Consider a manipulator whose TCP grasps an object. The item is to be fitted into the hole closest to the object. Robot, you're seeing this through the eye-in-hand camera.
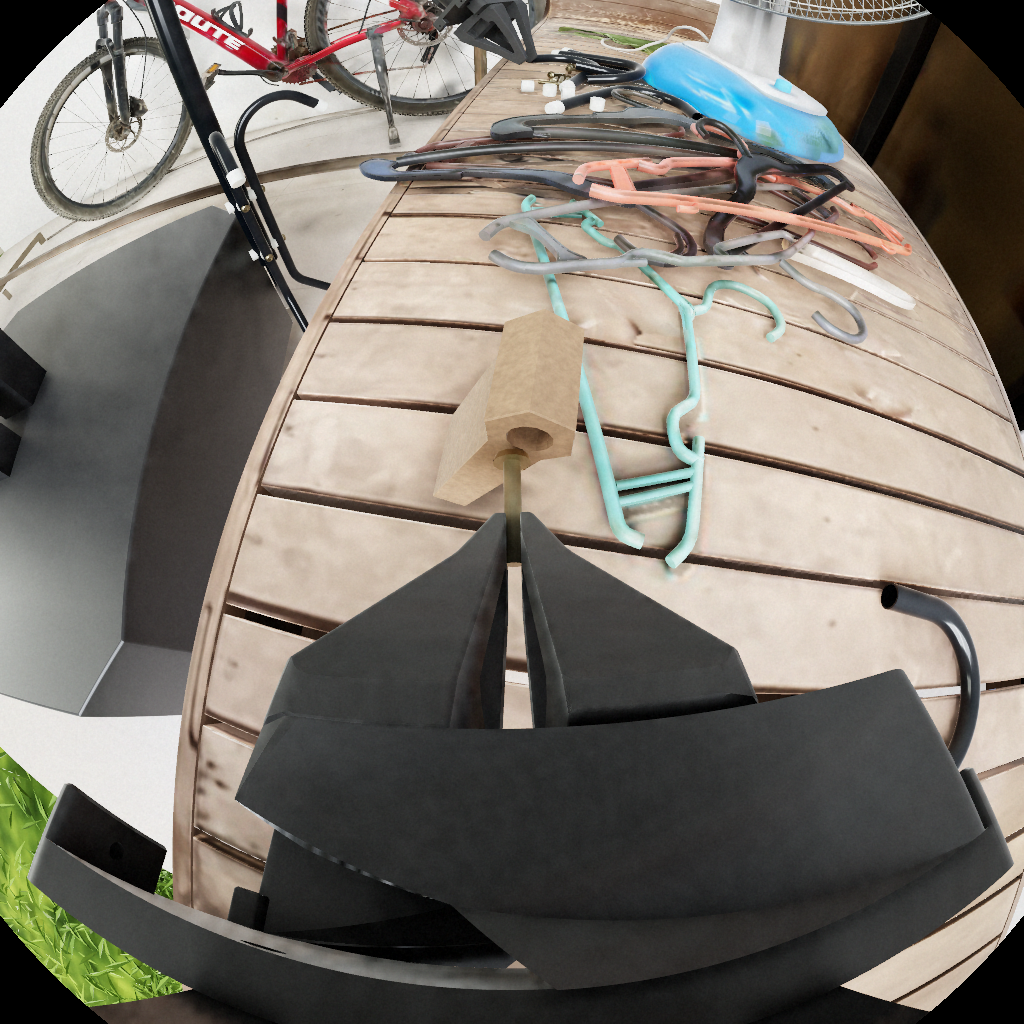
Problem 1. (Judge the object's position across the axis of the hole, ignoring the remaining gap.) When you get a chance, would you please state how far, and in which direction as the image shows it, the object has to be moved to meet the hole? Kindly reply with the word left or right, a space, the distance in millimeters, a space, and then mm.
right 4 mm
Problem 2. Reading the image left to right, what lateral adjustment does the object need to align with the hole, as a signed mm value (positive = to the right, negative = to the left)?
+4 mm
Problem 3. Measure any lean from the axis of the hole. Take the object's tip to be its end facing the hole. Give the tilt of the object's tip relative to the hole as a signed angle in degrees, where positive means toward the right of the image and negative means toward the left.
-9.3°
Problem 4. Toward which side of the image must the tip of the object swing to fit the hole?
Right
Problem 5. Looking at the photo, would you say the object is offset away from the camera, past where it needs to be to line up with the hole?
Yes
